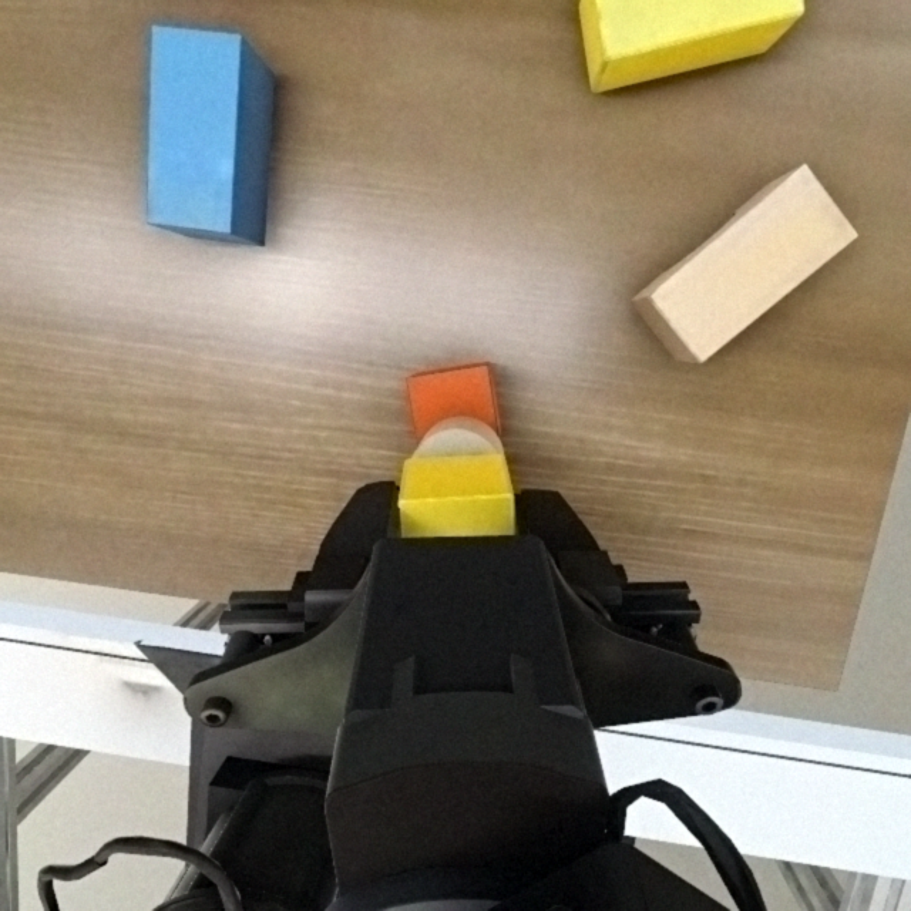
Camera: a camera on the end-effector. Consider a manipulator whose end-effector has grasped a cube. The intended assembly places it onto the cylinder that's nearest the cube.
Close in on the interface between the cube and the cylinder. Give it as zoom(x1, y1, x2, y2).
zoom(320, 380, 550, 610)
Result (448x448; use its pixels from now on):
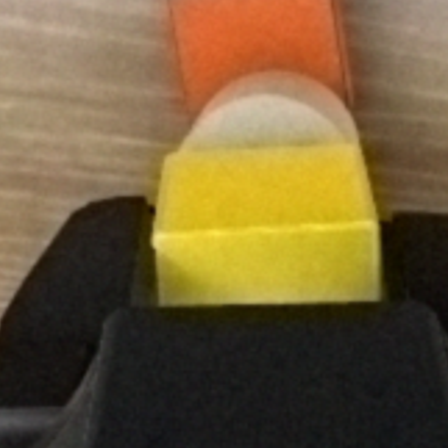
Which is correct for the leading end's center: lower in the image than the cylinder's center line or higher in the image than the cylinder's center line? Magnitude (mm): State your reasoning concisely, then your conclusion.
Leading end at [267, 234], cylinder at [265, 189]
Gap along the axis ≈ 4.1 mm
Pushed straight on, it lands at [269, 228]
Its miss has a component of 38.9 px down in the image
Scale that way ≈ 6.2 px/mm
Offset = 38.9 / 6.2 = 6.3 mm
Final answer: 6.3 mm lower
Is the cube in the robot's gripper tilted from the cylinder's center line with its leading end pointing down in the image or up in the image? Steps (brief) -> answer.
Leading end at [267, 234]
20 mm back along its center line: [269, 295]
If it were straight, that would be at [257, 272]
The difference has a component of 23.6 px down in the image
At about 6.95 px/mm, that's 23.6 / 6.95 = 3.4 mm
Its rear end leans asin(3.4 / 20) = 10° that way, so its leading end points up in the image
Final answer: up
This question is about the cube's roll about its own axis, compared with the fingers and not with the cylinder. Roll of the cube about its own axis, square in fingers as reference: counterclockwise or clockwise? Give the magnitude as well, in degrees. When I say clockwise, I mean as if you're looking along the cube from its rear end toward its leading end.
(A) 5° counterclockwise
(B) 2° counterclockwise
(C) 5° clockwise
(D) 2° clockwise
B
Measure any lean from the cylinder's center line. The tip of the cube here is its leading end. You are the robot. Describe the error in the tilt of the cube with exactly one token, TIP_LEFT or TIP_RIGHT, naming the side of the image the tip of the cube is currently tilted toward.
TIP_LEFT
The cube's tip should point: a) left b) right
b
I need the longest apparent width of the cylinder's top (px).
192
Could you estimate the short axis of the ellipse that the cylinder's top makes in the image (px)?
184
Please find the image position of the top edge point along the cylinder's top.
[265, 94]
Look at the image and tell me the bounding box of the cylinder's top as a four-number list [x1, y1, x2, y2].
[170, 95, 360, 280]
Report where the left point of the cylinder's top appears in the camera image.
[169, 187]
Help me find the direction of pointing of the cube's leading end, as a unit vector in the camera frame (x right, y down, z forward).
[-0.01, -0.35, 0.94]
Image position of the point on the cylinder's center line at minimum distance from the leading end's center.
[263, 195]
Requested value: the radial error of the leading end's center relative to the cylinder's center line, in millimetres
6.3
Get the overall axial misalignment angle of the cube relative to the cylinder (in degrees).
11
